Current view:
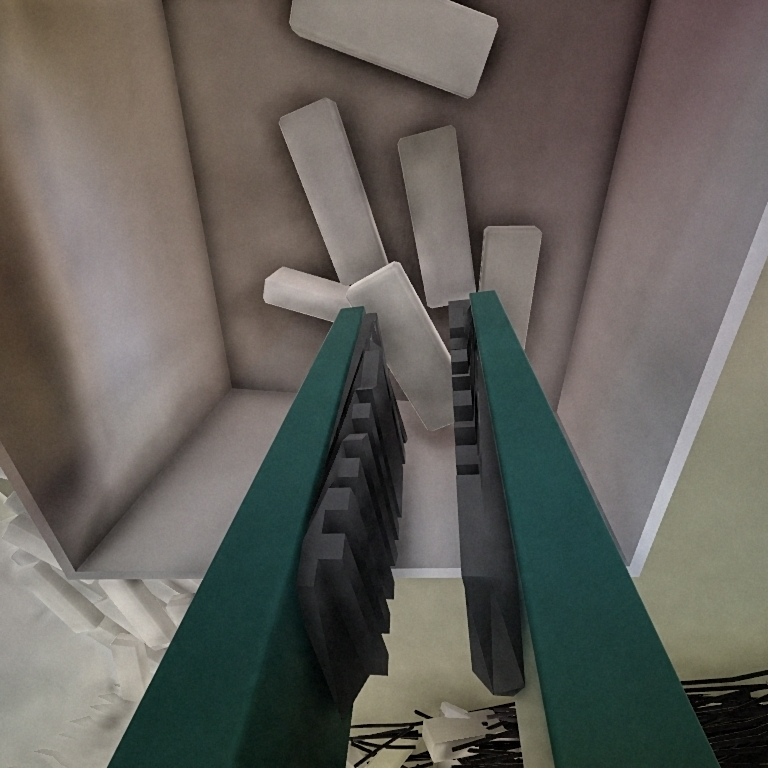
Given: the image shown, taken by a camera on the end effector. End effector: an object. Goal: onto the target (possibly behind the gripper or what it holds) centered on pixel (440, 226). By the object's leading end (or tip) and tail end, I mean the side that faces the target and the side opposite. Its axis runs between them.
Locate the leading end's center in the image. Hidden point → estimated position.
[415, 346]
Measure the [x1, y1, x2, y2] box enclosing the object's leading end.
[348, 258, 475, 418]
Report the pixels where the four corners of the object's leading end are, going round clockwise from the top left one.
[348, 286], [398, 258], [475, 400], [429, 418]
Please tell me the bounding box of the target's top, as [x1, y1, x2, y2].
[395, 122, 478, 310]
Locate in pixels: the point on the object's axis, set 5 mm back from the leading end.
[413, 357]
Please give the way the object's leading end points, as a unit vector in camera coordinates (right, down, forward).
[0.12, -0.48, 0.87]
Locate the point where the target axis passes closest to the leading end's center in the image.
[440, 237]
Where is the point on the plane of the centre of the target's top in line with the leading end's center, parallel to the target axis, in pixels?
[417, 324]
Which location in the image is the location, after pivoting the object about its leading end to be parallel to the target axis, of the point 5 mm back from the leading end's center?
[414, 357]
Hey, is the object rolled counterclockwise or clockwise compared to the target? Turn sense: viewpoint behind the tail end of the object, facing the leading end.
counterclockwise
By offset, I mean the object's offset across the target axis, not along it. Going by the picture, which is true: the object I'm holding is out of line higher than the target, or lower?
lower
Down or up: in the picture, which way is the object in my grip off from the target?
down
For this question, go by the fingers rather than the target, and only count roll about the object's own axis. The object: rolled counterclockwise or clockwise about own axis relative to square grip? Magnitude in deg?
counterclockwise, 21°
